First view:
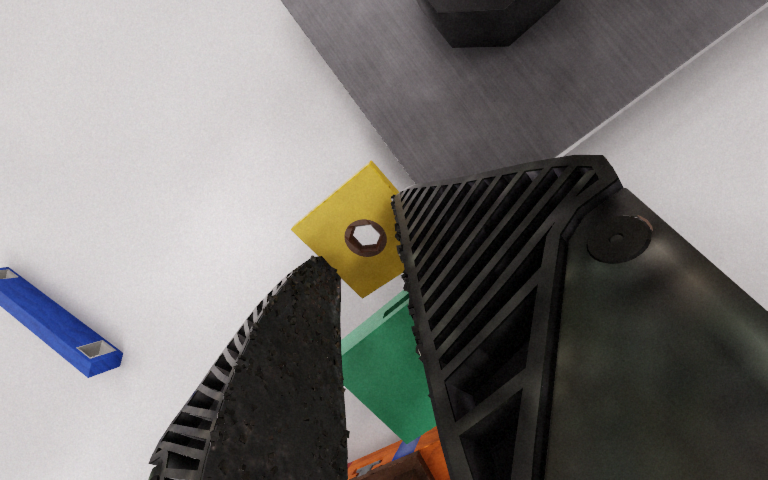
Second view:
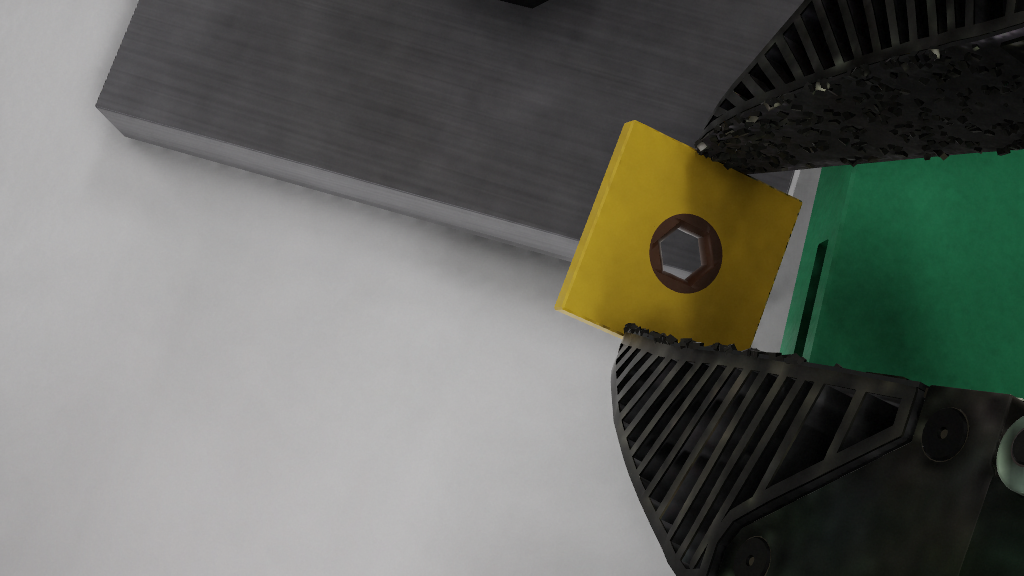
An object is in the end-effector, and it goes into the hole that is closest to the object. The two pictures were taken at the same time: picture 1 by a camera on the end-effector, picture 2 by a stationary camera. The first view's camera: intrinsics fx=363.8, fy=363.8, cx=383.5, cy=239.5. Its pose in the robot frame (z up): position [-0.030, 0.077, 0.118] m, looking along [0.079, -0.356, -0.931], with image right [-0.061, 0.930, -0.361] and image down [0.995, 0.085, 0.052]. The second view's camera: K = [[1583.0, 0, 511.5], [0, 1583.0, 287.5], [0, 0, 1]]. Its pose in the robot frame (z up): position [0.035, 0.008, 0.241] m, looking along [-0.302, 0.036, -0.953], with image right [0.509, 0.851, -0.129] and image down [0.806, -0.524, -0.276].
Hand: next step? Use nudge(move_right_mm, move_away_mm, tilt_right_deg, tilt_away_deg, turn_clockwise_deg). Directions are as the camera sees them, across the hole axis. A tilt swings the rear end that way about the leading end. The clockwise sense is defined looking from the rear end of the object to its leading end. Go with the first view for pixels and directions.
nudge(0.2, 6.8, -1, 10, -6)
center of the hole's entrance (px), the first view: (418, 288)
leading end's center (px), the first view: (400, 271)
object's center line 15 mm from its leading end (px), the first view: (363, 232)
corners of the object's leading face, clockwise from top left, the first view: (364, 292), (442, 240), (442, 247), (362, 299)
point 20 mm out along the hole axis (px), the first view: (370, 239)
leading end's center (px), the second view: (765, 293)
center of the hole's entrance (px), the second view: (802, 333)
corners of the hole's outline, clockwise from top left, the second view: (818, 244), (829, 238), (786, 426), (776, 429)
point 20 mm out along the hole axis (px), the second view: (674, 292)
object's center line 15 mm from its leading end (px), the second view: (674, 251)
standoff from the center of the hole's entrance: 8.8 mm
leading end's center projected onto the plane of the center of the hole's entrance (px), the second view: (823, 311)
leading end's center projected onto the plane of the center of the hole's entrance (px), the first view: (422, 293)
